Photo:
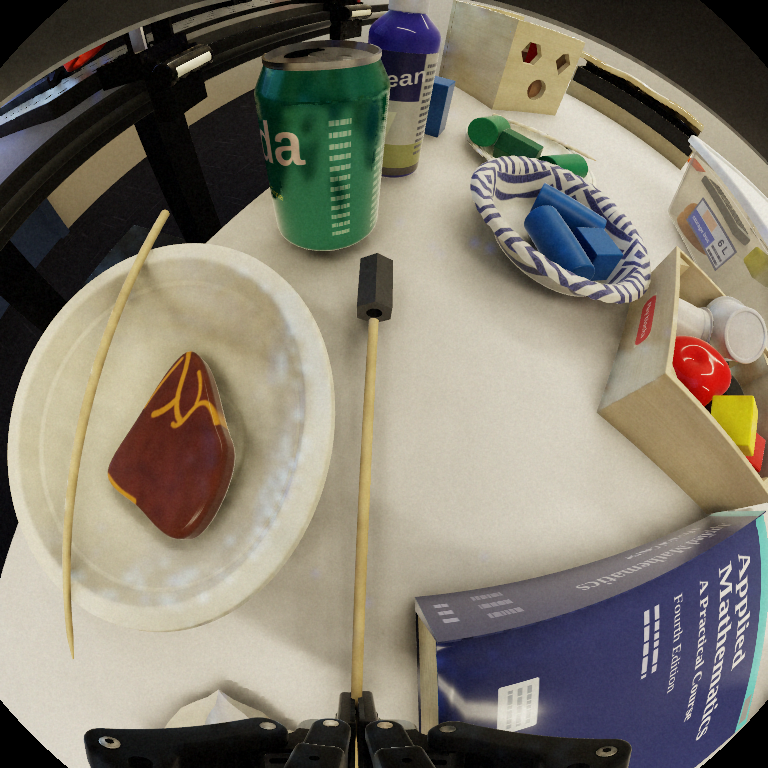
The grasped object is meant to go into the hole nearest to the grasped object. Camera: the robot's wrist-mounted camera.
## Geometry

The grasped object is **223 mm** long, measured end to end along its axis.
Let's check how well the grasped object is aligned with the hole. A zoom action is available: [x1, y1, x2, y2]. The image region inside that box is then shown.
[320, 280, 420, 380]
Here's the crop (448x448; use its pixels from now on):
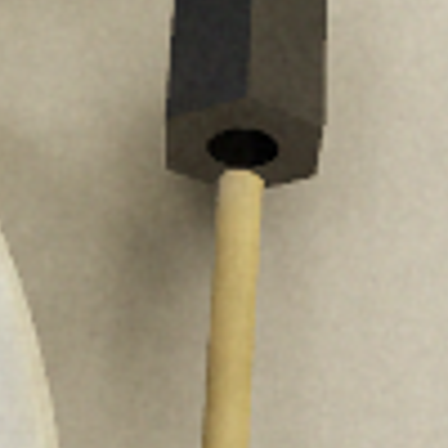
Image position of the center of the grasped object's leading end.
[240, 179]
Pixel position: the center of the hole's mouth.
[243, 148]
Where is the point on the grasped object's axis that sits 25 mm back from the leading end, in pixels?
[227, 399]
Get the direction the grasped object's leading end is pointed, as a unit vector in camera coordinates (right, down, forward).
[0.04, -0.93, 0.37]
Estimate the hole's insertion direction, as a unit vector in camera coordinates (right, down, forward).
[0.02, -0.93, 0.38]
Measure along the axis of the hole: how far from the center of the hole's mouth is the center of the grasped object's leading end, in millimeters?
6.2 mm
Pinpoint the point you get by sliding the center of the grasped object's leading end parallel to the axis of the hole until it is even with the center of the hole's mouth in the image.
[242, 130]
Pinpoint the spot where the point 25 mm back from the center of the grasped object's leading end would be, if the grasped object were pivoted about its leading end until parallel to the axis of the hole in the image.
[232, 399]
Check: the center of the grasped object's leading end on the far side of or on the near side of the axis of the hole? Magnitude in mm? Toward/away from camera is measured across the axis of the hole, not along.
near side, 3.5 mm
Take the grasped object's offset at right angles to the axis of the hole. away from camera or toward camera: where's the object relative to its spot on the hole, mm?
toward camera, 3.5 mm
